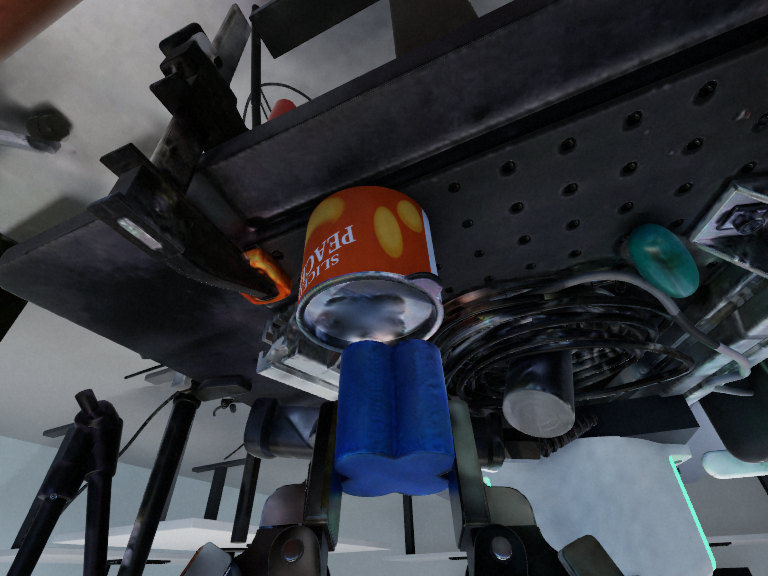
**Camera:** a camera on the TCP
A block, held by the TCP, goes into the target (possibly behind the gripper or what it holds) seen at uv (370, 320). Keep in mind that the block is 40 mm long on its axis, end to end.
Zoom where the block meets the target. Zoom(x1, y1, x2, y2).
zoom(200, 190, 520, 510)
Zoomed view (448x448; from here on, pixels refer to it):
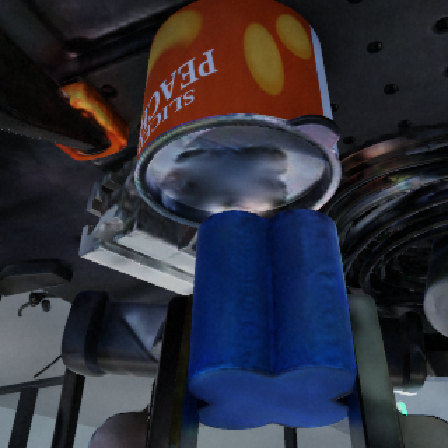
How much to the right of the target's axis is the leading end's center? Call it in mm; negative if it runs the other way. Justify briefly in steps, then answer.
Leading end at [266, 250], target at [238, 183]
Gap along the axis ≈ 25.7 mm
Pushed straight in, it lands at [263, 173]
Its miss has a component of 24.9 px right
Scale that way ≈ 3.21 px/mm
Offset = 24.9 / 3.21 = 7.8 mm
=> 7.8
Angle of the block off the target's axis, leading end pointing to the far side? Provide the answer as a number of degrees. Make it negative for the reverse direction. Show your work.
If it were straight, the block would be seen about 64° from end-on
It's seen about 56° from end-on
Its tail end leans 64 - 56 = 8° to the near side, so its leading end points to the far side
=> 8
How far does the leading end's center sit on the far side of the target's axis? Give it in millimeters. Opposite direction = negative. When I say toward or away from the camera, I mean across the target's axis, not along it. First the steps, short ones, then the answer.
Leading end at [266, 250], target at [238, 183]
Gap along the axis ≈ 25.7 mm
Pushed straight in, it lands at [263, 173]
Its miss has a component of 9.4 px to the near side
Scale that way ≈ 1.78 px/mm
Offset = 9.4 / 1.78 = 5.3 mm
=> -5.3
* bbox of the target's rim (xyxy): [146, 125, 330, 226]
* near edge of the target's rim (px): [235, 124]
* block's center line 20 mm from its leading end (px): [269, 317]
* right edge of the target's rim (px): [330, 180]
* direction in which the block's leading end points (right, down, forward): [-0.02, -0.69, 0.72]
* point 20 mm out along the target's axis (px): [239, 240]
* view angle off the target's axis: 57 degrees
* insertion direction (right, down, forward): [-0.03, -0.79, 0.62]
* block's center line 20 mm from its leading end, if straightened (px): [269, 322]
